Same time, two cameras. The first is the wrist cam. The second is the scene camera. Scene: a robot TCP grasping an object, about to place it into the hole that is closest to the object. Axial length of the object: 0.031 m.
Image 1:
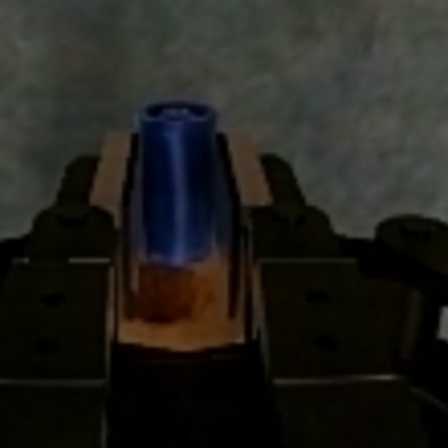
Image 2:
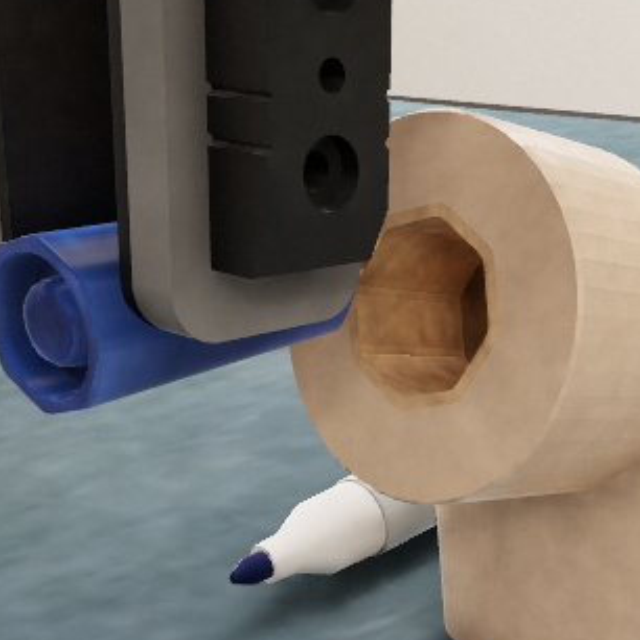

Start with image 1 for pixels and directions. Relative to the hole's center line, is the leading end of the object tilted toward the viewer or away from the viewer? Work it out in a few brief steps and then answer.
Leading end at (177, 250)
30 mm back along its center line: (177, 116)
If it were straight, that would be at (187, 131)
The difference has a component of 19.2 px away from the viewer
At about 2.61 px/mm, that's 19.2 / 2.61 = 7.4 mm
Its tail end leans asin(7.4 / 30) = 14° that way, so its leading end points toward the viewer
Final answer: Toward
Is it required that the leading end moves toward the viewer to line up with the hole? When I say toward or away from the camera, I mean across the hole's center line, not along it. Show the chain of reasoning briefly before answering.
Image 1: leading end at (177, 250), hole at (159, 291)
Image 2: leading end at (303, 267), hole at (419, 307)
Let g be the gap along the axis, d the offset away from image 1's camera, and s the offset to the right in image 1
s ≈ 3.3 mm
In image 1 it looks 9.1 mm out along the axis: 0.73 g + 0.69 d - 0.01 s = 9.1
In image 2 it looks -3.1 mm across the axis (down is positive): 0.99 d - 0.14 s = -3.1
Solving: g = 15.0 mm, d = -2.7 mm
Final answer: No
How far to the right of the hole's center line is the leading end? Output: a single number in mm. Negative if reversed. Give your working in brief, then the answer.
Leading end at (177, 250), hole at (159, 291)
Gap along the axis ≈ 15.1 mm
Pushed straight in, it lands at (173, 300)
Its miss has a component of 14.8 px to the right
Scale that way ≈ 4.47 px/mm
Offset = 14.8 / 4.47 = 3.3 mm
Final answer: 3.3
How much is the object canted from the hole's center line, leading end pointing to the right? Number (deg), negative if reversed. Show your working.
Leading end at (177, 250)
30 mm back along its center line: (177, 116)
If it were straight, that would be at (187, 131)
The difference has a component of 11.1 px to the left
At about 5.12 px/mm, that's 11.1 / 5.12 = 2.2 mm
Its tail end leans asin(2.2 / 30) = 4° that way, so its leading end points to the right
Final answer: 4
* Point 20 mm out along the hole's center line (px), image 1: (164, 224)
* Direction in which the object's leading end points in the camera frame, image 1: [0.00, 0.98, 0.19]
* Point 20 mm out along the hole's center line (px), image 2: (283, 294)
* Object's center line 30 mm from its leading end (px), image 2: (49, 324)
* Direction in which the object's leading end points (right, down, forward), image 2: [0.53, -0.27, 0.80]
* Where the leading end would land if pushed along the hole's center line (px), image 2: (403, 279)
